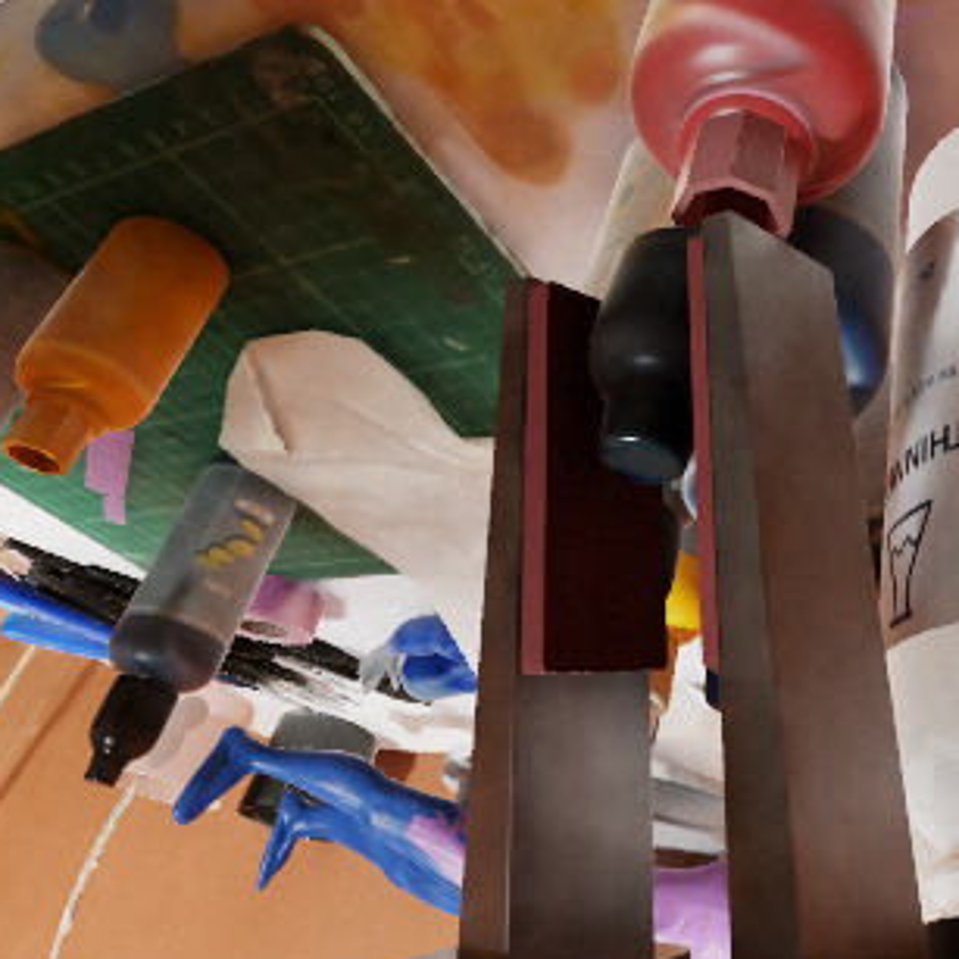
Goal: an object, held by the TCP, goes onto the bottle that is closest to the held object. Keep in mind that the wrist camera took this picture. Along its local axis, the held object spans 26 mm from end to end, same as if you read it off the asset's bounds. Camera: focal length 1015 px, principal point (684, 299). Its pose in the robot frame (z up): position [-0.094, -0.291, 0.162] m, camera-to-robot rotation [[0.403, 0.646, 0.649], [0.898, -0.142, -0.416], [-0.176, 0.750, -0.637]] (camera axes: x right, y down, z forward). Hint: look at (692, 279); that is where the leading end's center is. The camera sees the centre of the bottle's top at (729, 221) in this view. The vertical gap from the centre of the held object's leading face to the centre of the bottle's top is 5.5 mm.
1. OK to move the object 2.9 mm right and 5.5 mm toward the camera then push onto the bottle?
Yes. It's already straight, so go ahead.

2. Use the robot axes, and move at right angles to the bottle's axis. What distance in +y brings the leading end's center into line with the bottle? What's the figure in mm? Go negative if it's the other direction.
5.4

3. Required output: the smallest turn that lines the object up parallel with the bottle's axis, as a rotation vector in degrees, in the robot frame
[-2, -1, 0]

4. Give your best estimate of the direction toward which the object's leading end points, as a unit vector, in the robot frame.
[-0.01, 0.04, -1.00]
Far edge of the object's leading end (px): (682, 325)
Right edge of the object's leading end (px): (768, 297)
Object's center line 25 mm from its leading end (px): (646, 454)
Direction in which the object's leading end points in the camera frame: [0.20, -0.76, 0.61]
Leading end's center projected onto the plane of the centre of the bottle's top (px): (699, 246)
